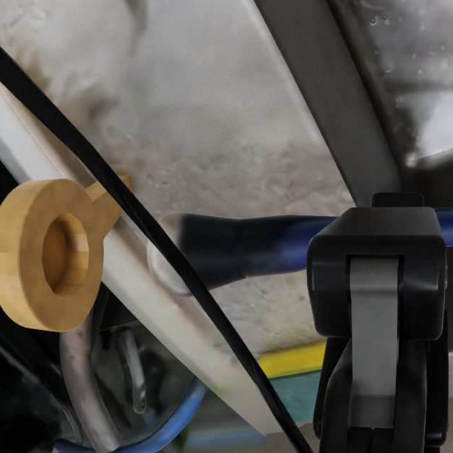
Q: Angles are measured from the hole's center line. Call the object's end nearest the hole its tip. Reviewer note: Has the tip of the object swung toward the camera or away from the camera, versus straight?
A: The tip has swung 4° away from the camera.
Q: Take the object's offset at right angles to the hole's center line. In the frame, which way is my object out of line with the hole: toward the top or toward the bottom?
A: top
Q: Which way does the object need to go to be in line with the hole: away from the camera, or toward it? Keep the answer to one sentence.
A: It needs to go toward the camera.
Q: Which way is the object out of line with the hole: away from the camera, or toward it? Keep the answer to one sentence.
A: It is out of line away from the camera.
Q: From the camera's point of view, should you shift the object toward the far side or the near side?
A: The near side
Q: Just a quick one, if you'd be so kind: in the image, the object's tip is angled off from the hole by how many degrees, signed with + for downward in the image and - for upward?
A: +6°
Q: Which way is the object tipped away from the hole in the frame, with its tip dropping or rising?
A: dropping
